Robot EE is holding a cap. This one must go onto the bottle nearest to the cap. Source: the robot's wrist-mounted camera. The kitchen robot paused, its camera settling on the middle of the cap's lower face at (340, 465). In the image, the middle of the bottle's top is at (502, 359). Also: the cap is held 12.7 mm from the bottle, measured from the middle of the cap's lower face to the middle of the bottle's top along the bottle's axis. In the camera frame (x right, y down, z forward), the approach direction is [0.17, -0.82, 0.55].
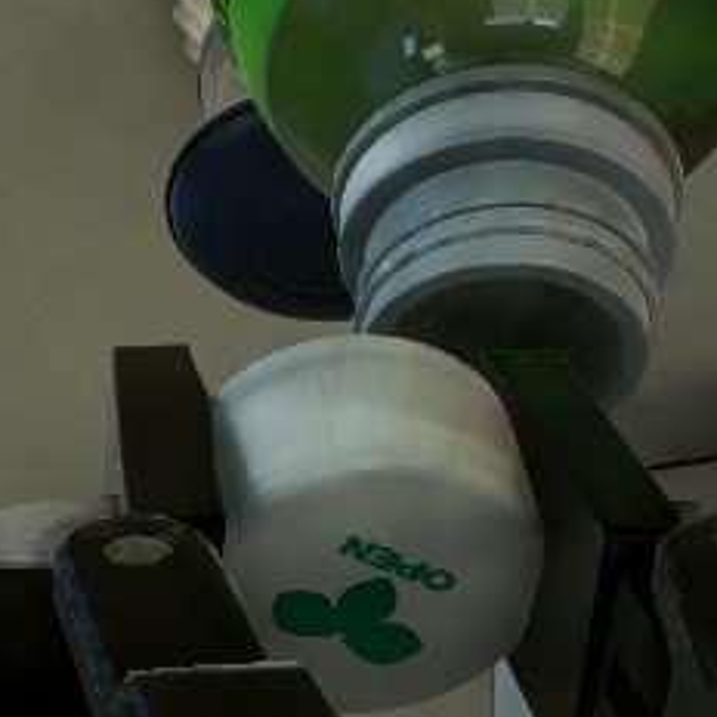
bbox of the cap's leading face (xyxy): [172, 327, 511, 587]
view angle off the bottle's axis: 50°
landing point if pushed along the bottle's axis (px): (348, 356)
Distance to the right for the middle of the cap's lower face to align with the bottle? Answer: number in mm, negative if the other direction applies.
13.7
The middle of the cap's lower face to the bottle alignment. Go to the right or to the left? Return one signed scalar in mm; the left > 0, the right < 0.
-13.7
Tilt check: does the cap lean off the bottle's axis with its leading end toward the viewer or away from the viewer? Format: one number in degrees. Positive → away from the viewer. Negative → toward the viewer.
13
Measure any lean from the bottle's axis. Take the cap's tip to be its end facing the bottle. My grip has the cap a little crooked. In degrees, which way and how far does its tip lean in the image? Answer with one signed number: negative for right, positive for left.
11°
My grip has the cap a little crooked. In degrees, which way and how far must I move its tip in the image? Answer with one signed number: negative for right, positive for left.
-11°
